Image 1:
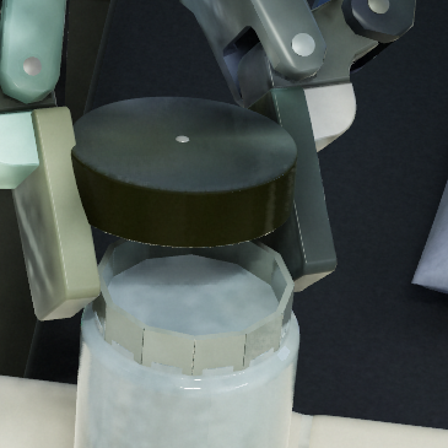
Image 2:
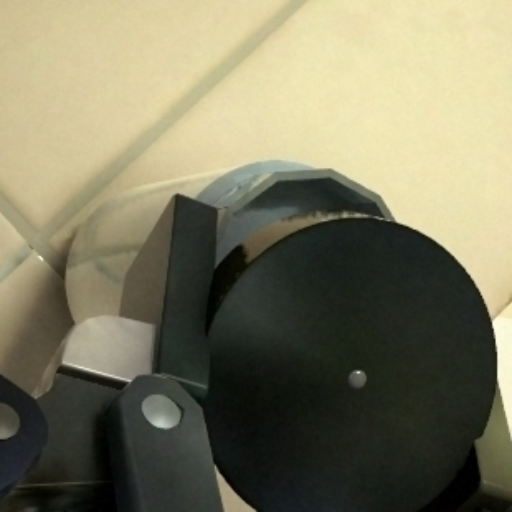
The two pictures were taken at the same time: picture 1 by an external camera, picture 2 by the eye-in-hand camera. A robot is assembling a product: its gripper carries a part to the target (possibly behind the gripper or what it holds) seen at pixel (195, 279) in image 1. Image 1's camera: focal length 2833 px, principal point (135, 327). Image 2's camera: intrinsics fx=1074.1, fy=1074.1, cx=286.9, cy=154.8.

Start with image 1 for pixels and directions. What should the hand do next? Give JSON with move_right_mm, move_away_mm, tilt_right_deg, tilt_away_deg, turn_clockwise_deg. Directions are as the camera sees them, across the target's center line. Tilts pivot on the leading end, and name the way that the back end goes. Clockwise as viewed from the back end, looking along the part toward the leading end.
{"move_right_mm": 4.4, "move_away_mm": -10.0, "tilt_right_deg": 1, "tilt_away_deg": -10, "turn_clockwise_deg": 0}
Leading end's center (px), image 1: (178, 198)
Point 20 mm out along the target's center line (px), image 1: (202, 193)
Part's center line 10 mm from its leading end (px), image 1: (181, 150)
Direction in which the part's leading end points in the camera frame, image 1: [-0.05, 0.89, 0.46]
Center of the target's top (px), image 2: (313, 286)
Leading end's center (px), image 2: (325, 358)
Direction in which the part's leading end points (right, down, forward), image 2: [-0.31, -0.05, 0.95]
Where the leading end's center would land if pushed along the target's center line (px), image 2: (293, 352)
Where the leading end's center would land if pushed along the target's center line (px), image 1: (174, 247)
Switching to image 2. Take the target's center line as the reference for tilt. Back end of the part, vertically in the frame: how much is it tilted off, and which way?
9°, down
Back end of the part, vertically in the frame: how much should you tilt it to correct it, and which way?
9°, up
